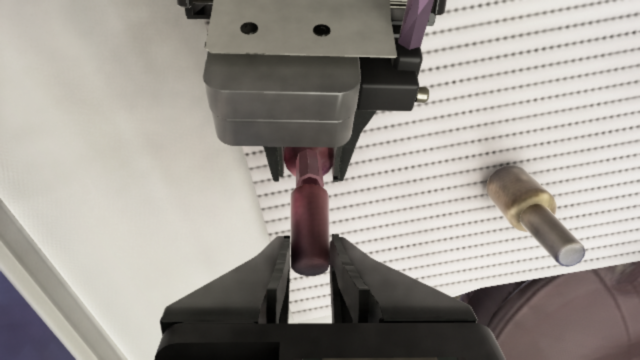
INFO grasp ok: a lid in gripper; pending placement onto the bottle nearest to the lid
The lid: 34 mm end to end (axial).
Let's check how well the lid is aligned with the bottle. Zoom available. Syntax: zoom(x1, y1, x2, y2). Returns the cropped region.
zoom(240, 130, 390, 280)
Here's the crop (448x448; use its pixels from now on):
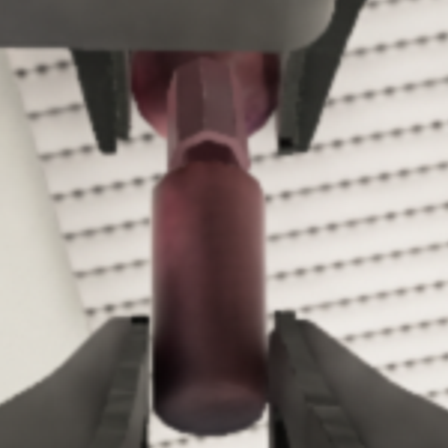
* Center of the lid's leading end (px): (207,194)
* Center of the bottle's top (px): (208,167)
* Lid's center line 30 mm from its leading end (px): (210,386)
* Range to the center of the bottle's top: 20.3 cm
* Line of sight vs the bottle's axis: 26°
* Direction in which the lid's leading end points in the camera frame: [-0.02, -0.78, 0.63]
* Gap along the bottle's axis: 14 mm
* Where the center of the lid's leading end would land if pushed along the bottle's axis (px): (206,149)
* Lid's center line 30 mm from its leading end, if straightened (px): (211,309)

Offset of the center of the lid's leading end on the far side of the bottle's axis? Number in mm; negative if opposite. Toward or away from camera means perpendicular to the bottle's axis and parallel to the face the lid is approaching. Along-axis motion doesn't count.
-3

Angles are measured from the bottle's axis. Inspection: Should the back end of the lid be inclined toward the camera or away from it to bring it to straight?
The back end should be inclined 26° toward the camera.

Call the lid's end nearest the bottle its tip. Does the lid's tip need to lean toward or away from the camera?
It needs to lean away from the camera.

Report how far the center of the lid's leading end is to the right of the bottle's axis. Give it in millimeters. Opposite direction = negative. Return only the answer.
0
